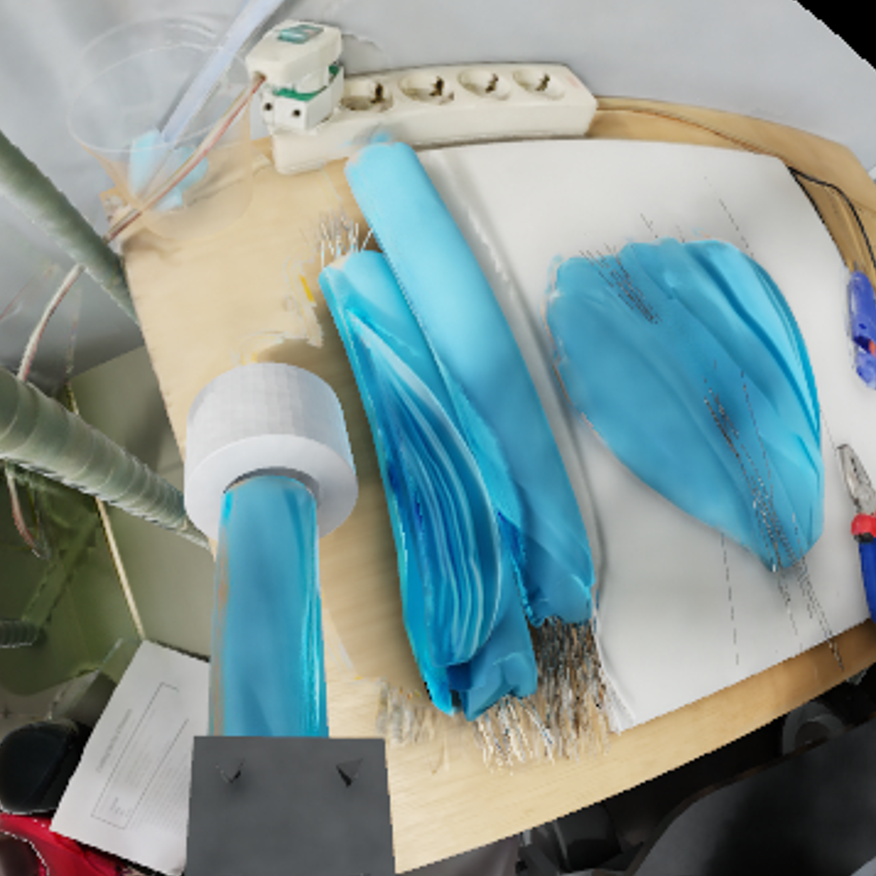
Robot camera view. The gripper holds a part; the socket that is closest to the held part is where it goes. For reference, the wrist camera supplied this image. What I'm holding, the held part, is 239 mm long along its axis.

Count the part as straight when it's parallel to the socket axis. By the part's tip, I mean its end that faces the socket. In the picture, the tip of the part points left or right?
right
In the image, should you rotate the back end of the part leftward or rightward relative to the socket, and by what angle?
Rightward, 3°
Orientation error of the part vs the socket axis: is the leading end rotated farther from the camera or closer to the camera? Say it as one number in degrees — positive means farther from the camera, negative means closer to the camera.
-1
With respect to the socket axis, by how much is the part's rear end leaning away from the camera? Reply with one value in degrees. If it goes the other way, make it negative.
1
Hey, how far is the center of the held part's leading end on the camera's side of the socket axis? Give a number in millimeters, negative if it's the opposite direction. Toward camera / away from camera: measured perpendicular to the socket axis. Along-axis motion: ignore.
0
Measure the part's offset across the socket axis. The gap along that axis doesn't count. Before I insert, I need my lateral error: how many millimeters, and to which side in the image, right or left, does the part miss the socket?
2 mm, left
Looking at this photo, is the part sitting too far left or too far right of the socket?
It's sitting too far left.
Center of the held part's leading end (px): (267, 502)
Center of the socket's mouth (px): (271, 500)
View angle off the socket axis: 48°
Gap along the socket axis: 1 mm
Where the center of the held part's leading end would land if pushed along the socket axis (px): (267, 500)
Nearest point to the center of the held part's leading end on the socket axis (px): (271, 502)
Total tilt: 3°
